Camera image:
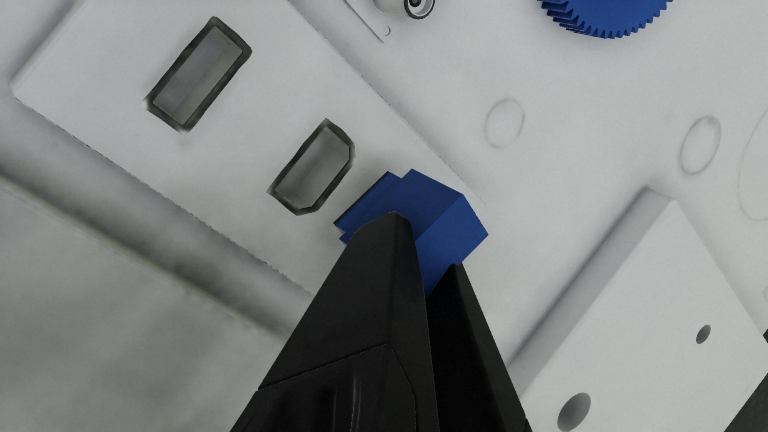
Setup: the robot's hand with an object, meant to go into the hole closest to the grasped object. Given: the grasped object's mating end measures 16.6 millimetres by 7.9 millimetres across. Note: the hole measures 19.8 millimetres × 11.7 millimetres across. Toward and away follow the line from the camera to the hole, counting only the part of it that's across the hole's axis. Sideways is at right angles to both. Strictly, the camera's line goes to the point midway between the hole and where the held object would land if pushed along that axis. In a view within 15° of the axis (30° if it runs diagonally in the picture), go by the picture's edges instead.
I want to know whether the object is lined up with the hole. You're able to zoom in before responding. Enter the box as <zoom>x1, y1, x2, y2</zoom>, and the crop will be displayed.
<zoom>240, 50, 530, 340</zoom>
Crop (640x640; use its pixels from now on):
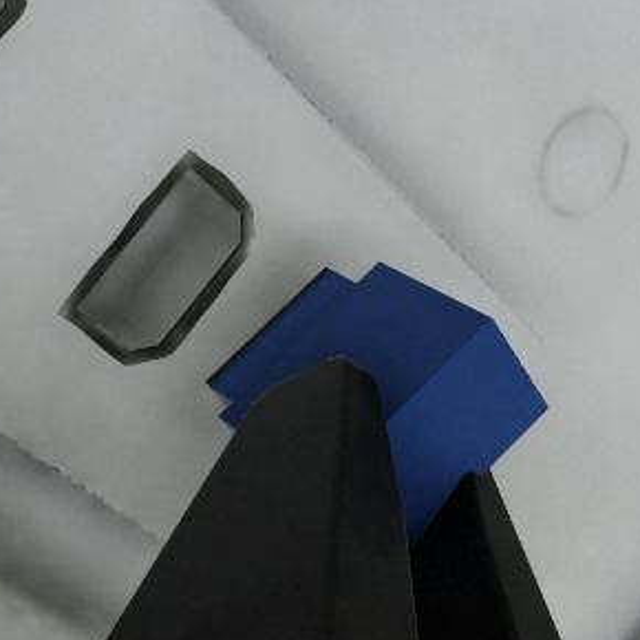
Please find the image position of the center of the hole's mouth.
(168, 267)
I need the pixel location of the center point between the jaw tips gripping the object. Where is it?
(356, 419)
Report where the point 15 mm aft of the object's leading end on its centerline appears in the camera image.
(367, 402)
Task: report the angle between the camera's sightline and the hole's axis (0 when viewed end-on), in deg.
32
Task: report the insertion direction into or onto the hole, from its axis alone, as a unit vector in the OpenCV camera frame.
[-0.51, -0.36, 0.78]
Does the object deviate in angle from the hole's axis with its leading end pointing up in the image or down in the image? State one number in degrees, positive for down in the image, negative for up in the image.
1
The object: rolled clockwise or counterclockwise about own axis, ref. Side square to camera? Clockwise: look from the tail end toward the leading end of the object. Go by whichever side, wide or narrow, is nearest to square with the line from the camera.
Clockwise
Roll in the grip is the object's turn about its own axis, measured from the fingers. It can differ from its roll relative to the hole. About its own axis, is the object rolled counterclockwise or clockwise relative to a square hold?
Clockwise
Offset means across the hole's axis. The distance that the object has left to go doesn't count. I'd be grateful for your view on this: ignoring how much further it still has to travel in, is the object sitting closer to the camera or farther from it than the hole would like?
farther
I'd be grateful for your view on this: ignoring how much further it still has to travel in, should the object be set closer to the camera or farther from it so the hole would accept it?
closer
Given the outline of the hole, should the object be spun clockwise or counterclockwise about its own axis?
Counterclockwise
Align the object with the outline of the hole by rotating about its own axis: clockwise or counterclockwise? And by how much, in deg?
10° counterclockwise
